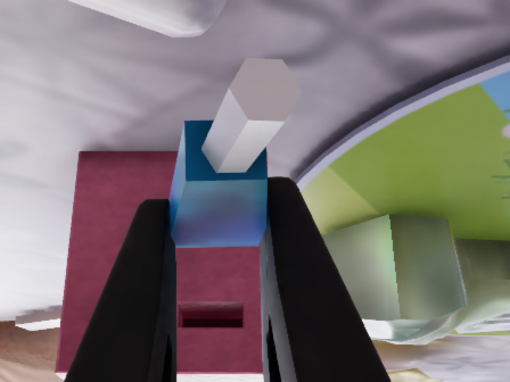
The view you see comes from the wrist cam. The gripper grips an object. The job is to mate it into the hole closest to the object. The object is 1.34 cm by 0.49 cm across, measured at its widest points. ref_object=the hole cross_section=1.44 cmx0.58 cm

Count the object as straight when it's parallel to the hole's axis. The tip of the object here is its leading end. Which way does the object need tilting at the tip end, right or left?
Right
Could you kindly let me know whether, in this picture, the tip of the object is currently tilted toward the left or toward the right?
The tip is tilted toward the left.
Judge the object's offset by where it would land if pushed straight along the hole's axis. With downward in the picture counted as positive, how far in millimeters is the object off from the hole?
+4.1 mm
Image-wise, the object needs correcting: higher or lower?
Higher
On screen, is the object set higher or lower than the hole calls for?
lower
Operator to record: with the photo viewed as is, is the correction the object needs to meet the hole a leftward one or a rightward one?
Leftward
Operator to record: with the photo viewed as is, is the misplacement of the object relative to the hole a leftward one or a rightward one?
Rightward
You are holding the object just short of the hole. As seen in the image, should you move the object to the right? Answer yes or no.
No
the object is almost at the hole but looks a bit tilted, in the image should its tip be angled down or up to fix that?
its tip should be angled down.
